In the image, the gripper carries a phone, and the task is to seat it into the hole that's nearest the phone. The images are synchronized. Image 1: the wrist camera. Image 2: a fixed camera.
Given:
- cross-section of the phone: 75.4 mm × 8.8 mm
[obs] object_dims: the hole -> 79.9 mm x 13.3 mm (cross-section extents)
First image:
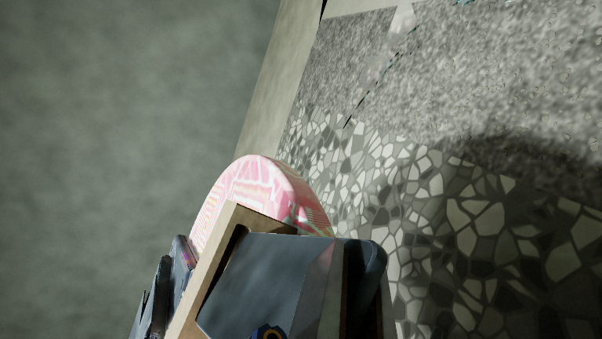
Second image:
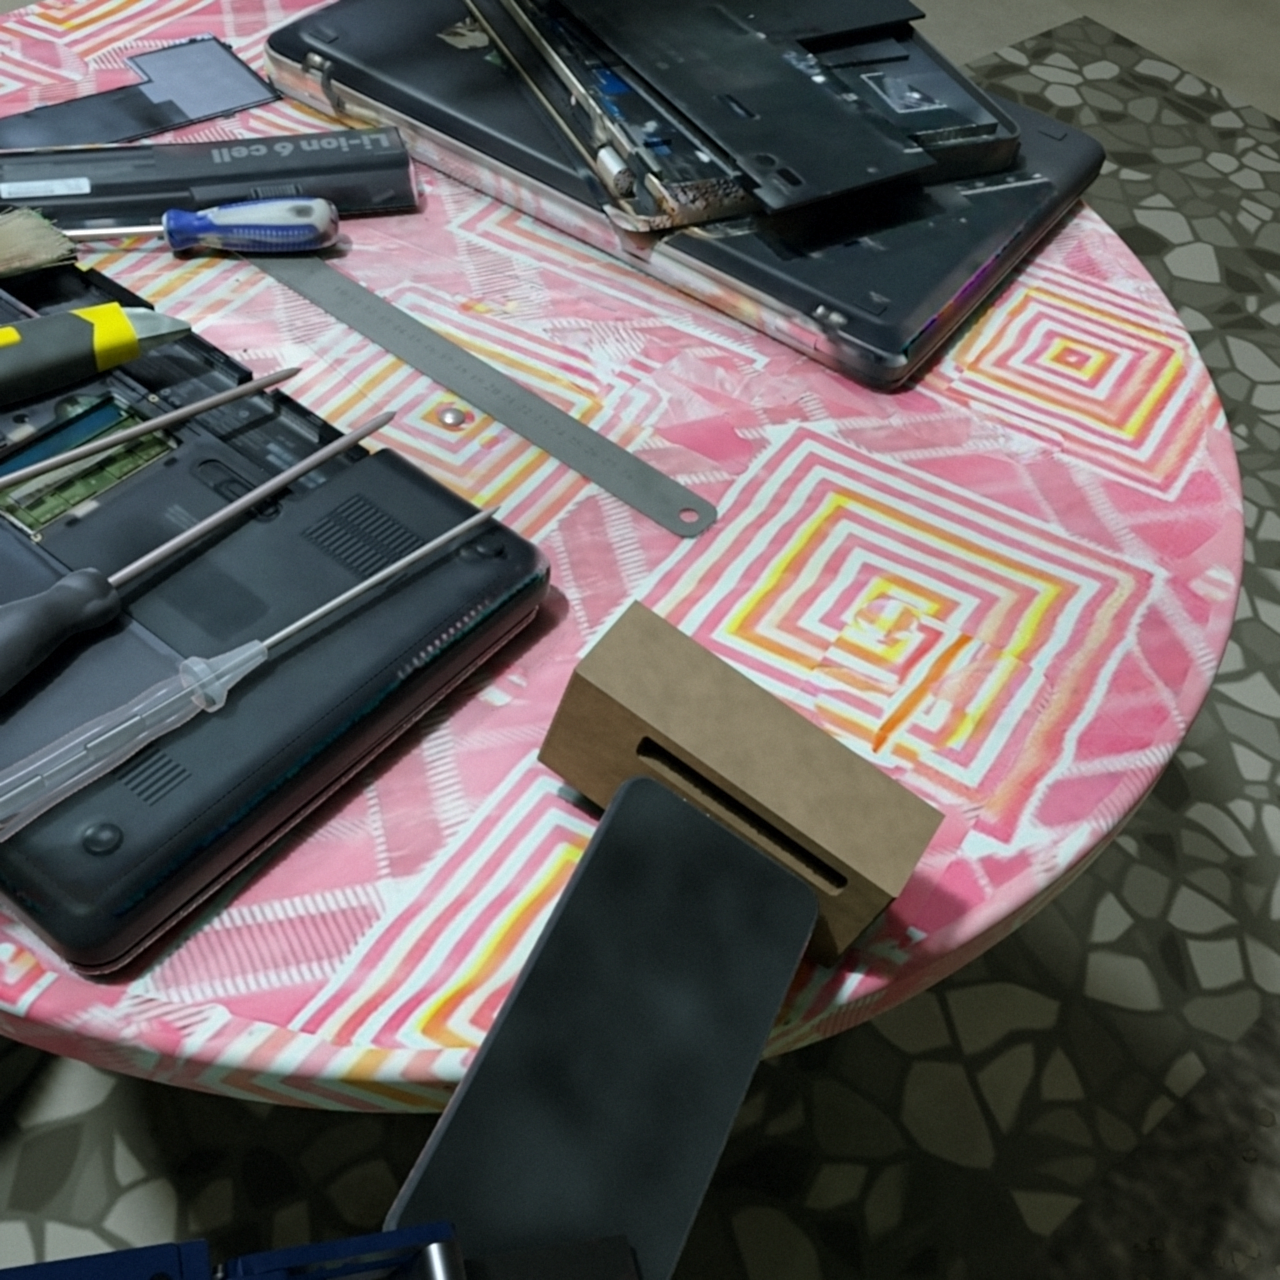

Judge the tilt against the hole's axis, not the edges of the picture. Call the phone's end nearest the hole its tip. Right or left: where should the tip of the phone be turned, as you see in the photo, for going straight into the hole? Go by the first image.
right
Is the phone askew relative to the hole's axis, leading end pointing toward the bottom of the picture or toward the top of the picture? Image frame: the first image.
Down
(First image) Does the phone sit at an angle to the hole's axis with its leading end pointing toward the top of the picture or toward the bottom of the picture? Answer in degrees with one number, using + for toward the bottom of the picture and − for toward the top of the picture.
8
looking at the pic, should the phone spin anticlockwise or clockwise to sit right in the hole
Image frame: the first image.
anticlockwise
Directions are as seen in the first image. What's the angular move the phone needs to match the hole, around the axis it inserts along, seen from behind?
11 degrees counterclockwise
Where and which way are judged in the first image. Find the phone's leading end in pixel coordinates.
(226,276)
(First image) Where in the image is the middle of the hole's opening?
(223,273)
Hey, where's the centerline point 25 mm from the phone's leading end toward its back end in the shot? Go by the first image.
(236,281)
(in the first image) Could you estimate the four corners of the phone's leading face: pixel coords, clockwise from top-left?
(244,235), (253,240), (205,321), (196,316)
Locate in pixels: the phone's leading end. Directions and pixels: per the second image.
(727,833)
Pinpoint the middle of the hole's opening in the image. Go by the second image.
(739,816)
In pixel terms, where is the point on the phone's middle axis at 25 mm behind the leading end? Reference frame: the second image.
(697,896)
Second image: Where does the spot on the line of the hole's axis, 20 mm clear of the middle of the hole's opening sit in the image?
(708,859)
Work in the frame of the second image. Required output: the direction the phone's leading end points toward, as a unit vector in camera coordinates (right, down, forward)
[0.40, -0.68, 0.61]
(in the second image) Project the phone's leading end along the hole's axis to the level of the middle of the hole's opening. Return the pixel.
(739,816)
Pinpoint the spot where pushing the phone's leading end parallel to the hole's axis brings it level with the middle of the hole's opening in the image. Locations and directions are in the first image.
(223,273)
